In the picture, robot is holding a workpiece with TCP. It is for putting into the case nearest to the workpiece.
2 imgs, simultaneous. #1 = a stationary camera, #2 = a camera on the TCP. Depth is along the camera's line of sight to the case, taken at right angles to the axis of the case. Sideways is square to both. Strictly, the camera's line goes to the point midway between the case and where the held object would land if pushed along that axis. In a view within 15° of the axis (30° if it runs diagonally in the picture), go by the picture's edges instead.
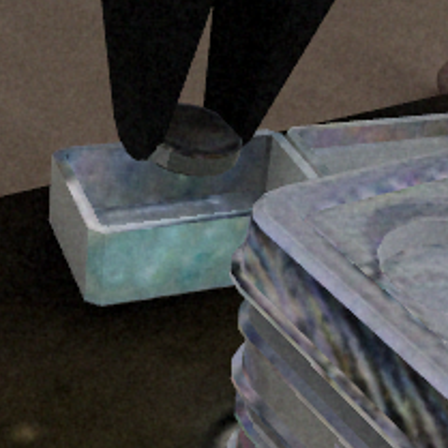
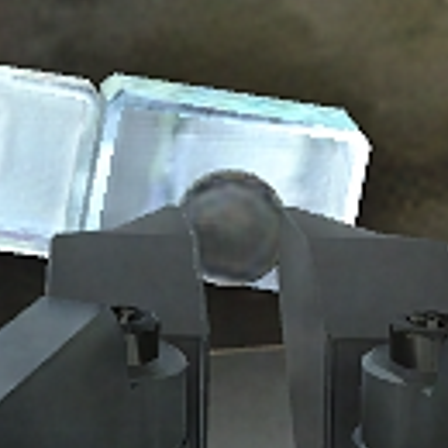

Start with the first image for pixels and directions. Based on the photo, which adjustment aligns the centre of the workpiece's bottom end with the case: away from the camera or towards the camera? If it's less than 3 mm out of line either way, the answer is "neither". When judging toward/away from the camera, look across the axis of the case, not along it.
neither

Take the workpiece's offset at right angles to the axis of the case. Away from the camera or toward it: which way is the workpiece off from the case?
away

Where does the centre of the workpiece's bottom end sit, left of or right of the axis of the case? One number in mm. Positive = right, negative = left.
-1.4

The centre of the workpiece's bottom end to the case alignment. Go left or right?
Right
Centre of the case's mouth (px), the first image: (195, 176)
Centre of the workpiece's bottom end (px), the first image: (184, 152)
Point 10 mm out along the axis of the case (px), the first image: (203, 93)
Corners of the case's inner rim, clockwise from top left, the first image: (63, 152), (271, 134), (327, 199), (101, 227)
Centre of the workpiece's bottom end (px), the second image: (230, 223)
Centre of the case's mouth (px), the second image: (225, 196)
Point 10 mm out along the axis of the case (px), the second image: (241, 227)
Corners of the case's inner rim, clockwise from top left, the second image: (120, 105), (358, 142), (329, 286), (93, 251)
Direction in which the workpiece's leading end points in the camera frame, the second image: [0.05, -0.05, 1.00]
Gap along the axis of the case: 1.9 mm
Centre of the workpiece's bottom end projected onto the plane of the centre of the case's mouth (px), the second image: (227, 218)
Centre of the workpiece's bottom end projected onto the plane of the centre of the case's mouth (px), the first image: (183, 167)
